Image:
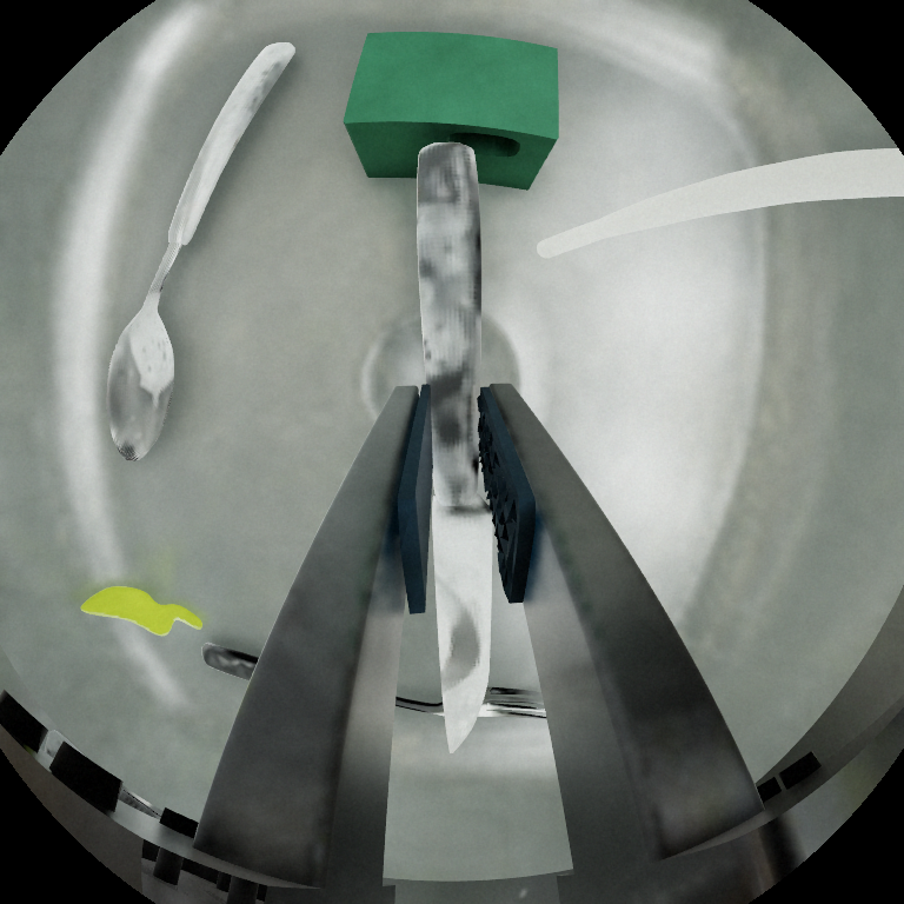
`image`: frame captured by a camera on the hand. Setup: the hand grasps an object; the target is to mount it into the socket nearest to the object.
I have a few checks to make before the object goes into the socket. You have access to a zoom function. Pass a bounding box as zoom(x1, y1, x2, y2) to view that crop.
zoom(270, 90, 520, 340)
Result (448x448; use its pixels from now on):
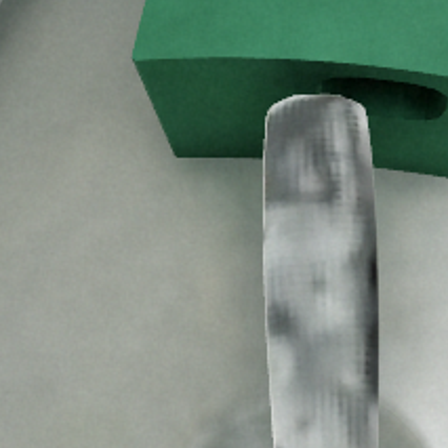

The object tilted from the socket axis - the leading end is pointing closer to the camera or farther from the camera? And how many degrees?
Farther, 4°

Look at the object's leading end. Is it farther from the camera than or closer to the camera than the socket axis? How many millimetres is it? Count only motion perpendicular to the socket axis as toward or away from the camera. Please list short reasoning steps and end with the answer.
Leading end at (316, 101), socket at (381, 98)
Gap along the axis ≈ 3.1 mm
Pushed straight in, it lands at (318, 86)
Its miss has a component of 6.7 px closer to the camera
Scale that way ≈ 3.06 px/mm
Offset = 6.7 / 3.06 = 2.2 mm
Final answer: Closer, 2.2 mm
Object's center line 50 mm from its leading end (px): (323, 391)
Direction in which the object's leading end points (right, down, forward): [-0.02, -0.98, -0.19]
